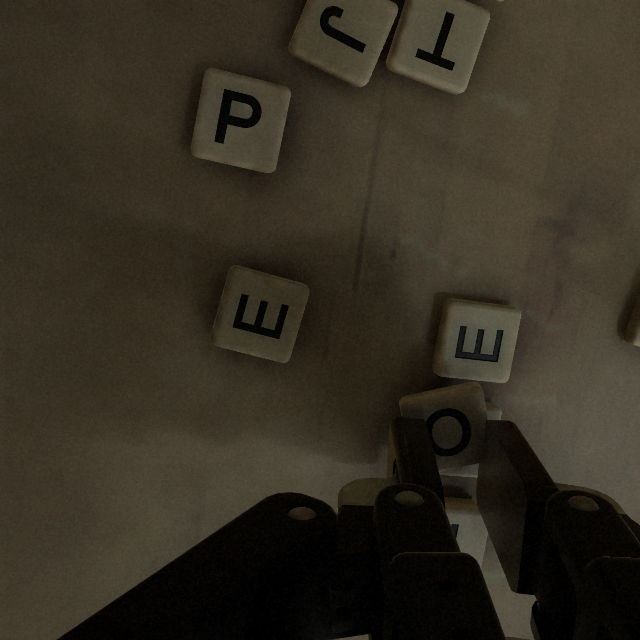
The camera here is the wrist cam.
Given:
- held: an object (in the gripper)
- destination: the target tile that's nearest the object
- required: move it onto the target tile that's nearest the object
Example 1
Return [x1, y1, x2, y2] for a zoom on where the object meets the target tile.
[320, 300, 530, 510]
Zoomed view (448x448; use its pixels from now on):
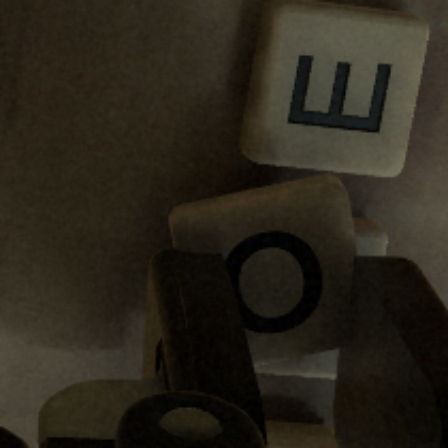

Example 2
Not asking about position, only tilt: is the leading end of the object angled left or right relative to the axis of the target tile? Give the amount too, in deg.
right, 7°

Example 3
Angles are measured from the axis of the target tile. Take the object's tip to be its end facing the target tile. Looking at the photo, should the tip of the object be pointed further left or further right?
It should be pointed further left.

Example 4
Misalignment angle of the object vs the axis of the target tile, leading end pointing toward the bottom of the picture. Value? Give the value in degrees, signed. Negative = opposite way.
-4

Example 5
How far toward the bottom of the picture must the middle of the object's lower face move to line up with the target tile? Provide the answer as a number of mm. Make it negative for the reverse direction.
6.8

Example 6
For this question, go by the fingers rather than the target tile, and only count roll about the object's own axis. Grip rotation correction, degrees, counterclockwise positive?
-14°

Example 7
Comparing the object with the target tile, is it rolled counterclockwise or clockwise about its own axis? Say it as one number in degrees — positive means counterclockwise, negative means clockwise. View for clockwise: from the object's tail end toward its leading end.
21

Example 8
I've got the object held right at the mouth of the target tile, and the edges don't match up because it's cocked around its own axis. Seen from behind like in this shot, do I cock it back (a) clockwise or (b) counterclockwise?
a

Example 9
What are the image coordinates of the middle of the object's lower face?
(266, 267)

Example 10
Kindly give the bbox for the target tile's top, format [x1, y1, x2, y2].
[209, 214, 393, 384]

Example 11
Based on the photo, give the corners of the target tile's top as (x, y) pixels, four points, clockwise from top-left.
(237, 214), (393, 229), (364, 384), (209, 372)

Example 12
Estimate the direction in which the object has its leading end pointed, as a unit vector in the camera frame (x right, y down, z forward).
[-0.04, -0.25, 0.97]

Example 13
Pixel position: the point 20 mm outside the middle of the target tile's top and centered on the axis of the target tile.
(369, 367)

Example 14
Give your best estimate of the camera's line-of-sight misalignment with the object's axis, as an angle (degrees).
26°

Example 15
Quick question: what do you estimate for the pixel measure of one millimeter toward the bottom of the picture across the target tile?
8.2

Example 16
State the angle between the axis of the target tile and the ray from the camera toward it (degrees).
28°

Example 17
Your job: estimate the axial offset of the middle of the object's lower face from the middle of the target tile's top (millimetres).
7.1 mm

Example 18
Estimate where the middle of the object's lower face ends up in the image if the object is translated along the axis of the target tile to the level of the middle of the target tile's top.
(246, 247)

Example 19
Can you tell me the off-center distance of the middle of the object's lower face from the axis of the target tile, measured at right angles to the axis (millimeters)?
9.7 mm

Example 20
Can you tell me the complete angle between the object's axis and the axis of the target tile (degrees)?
8°
